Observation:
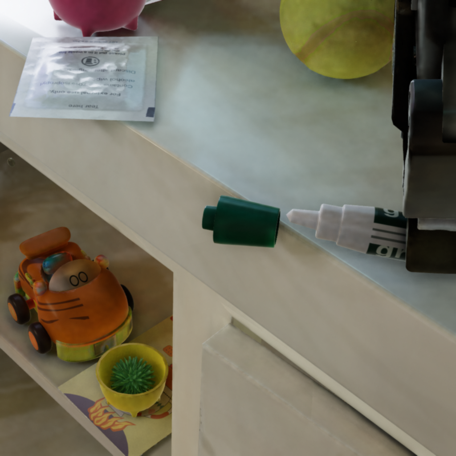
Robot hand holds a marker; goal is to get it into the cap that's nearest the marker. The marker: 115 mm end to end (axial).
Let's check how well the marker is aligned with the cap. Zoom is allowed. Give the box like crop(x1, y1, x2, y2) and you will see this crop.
crop(270, 160, 380, 270)
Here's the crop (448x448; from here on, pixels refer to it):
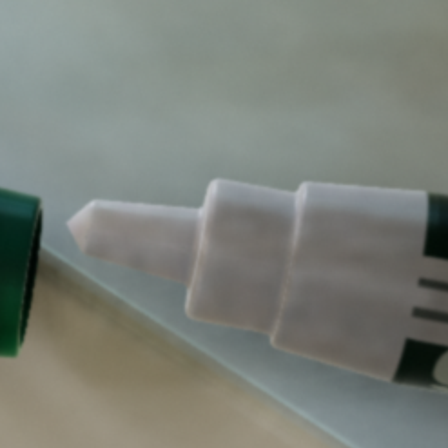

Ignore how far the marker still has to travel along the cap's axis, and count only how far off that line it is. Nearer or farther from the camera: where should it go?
farther

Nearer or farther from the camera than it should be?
nearer

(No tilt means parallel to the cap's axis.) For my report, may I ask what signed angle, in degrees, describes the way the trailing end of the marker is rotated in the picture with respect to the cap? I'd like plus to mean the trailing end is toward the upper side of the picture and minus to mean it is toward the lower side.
-2°

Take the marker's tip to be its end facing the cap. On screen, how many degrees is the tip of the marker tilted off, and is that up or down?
2°, up

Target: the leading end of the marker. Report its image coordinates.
[66, 222]

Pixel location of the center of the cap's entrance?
[30, 278]

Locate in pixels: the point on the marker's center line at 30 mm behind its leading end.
[395, 284]

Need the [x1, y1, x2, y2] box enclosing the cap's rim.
[18, 207, 42, 347]

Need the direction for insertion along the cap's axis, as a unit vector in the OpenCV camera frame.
[-0.98, -0.15, 0.12]

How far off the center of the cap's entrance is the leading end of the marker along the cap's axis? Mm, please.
2.9 mm

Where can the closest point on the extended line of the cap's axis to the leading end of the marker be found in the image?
[62, 282]

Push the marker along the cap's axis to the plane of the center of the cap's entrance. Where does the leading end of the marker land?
[33, 218]
